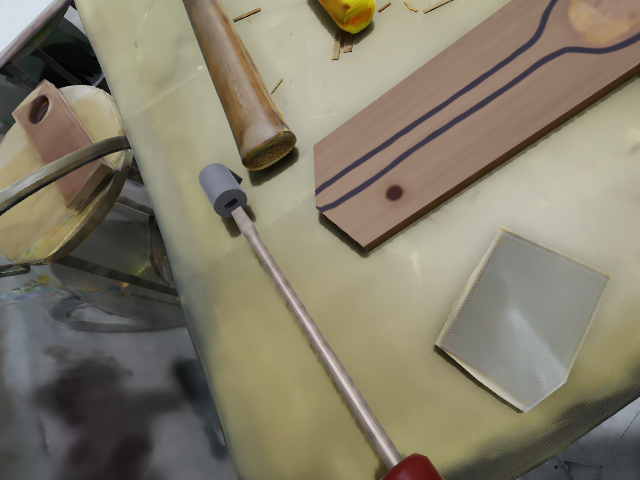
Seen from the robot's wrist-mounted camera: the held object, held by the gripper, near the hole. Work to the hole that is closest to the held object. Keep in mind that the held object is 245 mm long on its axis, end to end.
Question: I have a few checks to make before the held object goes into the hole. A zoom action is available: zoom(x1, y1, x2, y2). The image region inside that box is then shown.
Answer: zoom(170, 160, 270, 260)
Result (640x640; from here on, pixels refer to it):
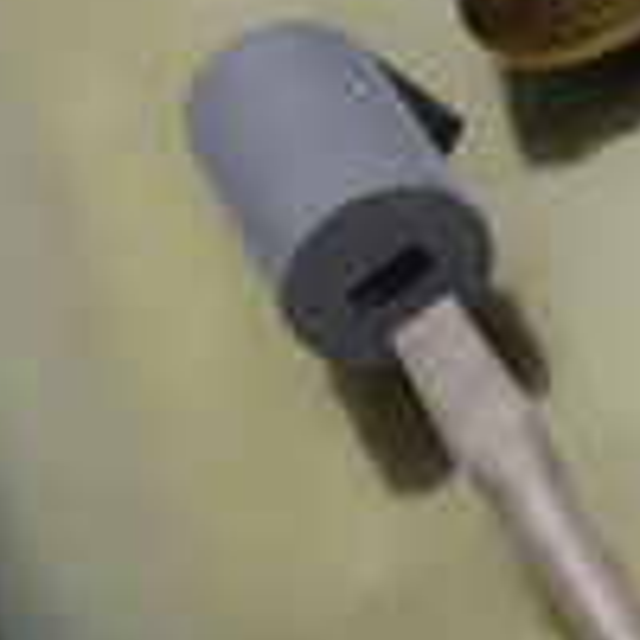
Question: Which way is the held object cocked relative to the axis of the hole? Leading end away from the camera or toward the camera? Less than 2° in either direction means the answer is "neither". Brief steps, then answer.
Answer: If it were straight, the held object would be seen about 41° from end-on
It's seen about 40° from end-on
Its tail end leans 41 - 40 = 1° toward the camera, so its leading end points away from the camera
Answer: neither
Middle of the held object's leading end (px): x=422, y=319
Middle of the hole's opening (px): x=391, y=279
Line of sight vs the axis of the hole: 40°
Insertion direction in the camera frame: [-0.50, -0.62, 0.61]
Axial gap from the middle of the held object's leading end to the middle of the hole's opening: 9.4 mm
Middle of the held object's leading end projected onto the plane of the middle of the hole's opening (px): x=387, y=263
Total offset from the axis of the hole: 2.1 mm
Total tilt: 1°
